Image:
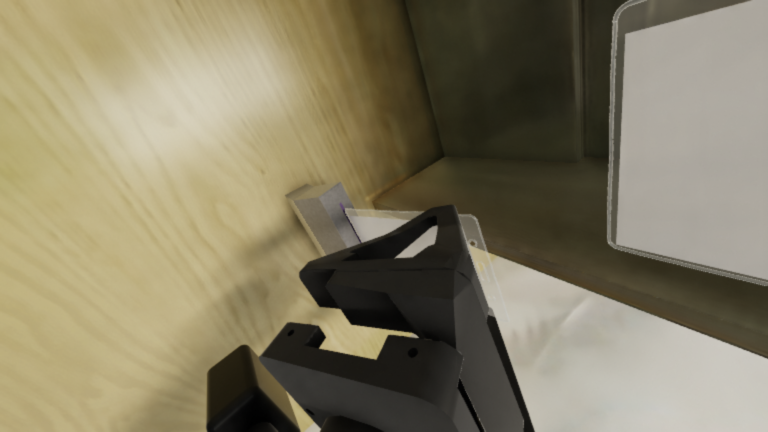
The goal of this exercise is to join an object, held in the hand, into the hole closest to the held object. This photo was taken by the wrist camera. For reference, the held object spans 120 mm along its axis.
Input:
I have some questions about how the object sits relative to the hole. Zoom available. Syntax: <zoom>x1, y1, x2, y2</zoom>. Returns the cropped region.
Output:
<zoom>280, 80, 530, 330</zoom>
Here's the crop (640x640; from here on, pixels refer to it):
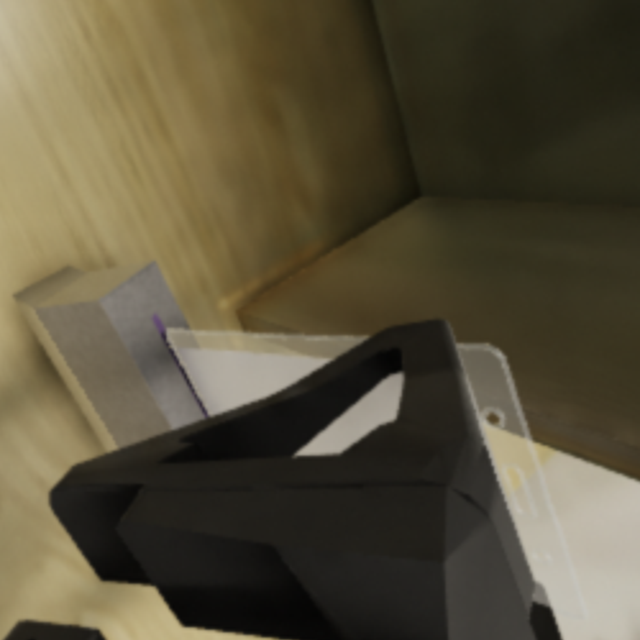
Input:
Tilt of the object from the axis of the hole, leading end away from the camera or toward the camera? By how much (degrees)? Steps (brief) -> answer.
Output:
If it were straight, the object would be seen about 42° from end-on
It's seen about 36° from end-on
Its tail end leans 42 - 36 = 6° toward the camera, so its leading end points away from the camera
Answer: Away, 6°
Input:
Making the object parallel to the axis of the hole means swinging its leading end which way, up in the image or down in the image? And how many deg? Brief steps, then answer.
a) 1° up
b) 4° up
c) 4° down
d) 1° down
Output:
Leading end at [213, 423]
50 mm back along its center line: [315, 445]
If it were straight, that would be at [329, 432]
The difference has a component of 13.8 px down in the image
At about 3.54 px/mm, that's 13.8 / 3.54 = 3.9 mm
Its tail end leans asin(3.9 / 50) = 4° that way, so its leading end points up in the image
Answer: c
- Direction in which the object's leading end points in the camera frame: [-0.63, -0.04, 0.77]
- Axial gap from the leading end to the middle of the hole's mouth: 3.8 mm
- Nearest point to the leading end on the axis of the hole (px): [221, 425]
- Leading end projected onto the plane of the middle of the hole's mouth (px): [206, 423]
